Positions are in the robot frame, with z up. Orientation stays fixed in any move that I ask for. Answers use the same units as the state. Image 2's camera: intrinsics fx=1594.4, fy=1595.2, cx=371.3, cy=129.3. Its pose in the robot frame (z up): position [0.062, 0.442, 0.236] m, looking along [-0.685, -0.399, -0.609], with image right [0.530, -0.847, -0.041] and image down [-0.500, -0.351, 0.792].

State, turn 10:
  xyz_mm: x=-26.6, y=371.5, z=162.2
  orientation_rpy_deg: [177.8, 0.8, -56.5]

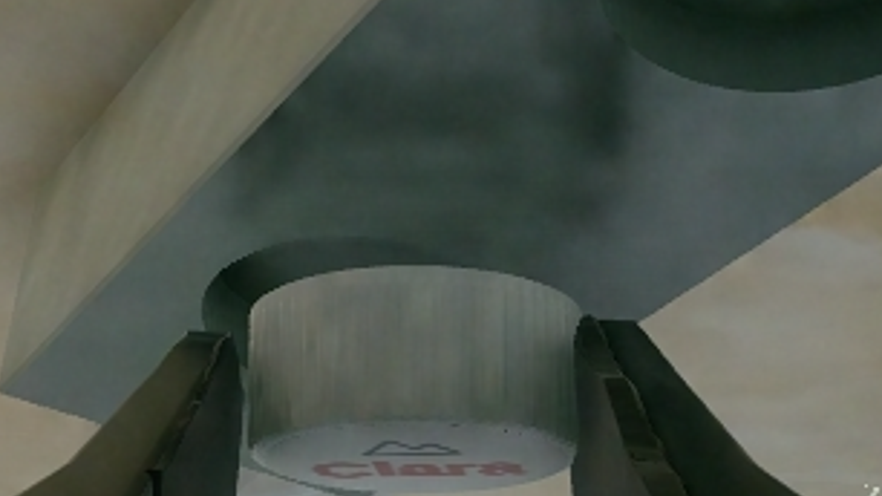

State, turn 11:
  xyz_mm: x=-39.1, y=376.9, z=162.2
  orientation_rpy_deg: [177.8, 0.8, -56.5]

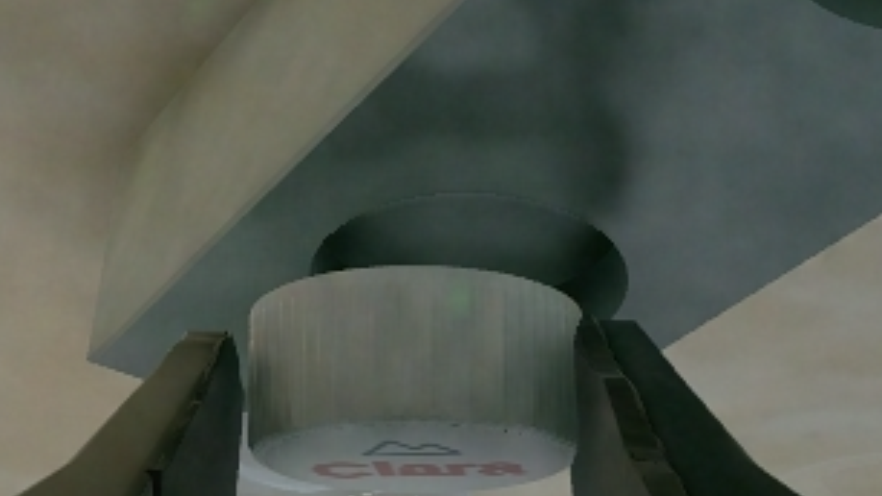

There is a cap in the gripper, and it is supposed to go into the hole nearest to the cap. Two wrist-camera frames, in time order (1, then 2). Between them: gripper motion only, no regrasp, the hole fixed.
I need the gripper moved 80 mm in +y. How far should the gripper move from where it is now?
x=0.0, y=80.0, z=0.0
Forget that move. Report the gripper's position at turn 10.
x=-26.6, y=371.5, z=162.2
